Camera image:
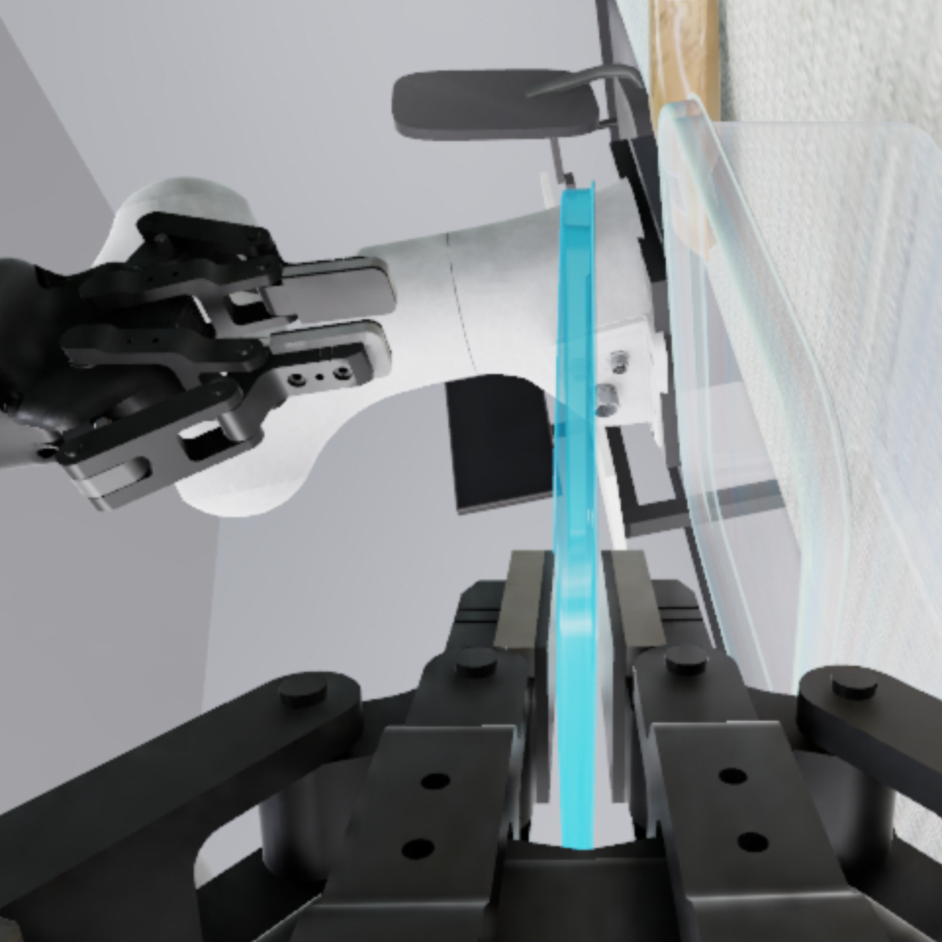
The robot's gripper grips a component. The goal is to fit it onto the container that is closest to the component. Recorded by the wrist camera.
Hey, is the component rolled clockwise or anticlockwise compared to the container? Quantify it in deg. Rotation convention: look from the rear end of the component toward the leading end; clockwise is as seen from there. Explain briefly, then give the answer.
Across its leading end, its midline runs from x=591, y=386 to x=595, y=785
Matched to the container, that would run from x=591, y=380 to x=594, y=791
So it's rolled about 2° anticlockwise
Answer: anticlockwise, 2°

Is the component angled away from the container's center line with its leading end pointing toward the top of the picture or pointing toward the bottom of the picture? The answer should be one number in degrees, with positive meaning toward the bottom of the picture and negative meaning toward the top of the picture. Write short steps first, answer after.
Leading end at x=593, y=553
10 mm back along its center line: x=549, y=553
If it were straight, that would be at x=550, y=562
The difference has a component of 8.4 px toward the top of the picture
At about 4.37 px/mm, that's 8.4 / 4.37 = 1.9 mm
Its rear end leans asin(1.9 / 10) = 11° that way, so its leading end points toward the bottom of the picture
Answer: 11
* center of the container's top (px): x=722, y=489
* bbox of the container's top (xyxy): [658, 109, 806, 818]
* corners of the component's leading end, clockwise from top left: x=594, y=137, x=600, y=550, x=592, y=920, x=589, y=554
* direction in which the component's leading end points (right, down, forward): [1.00, 0.00, 0.04]
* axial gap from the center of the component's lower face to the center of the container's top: 30.6 mm
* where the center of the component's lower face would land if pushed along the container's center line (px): x=723, y=527
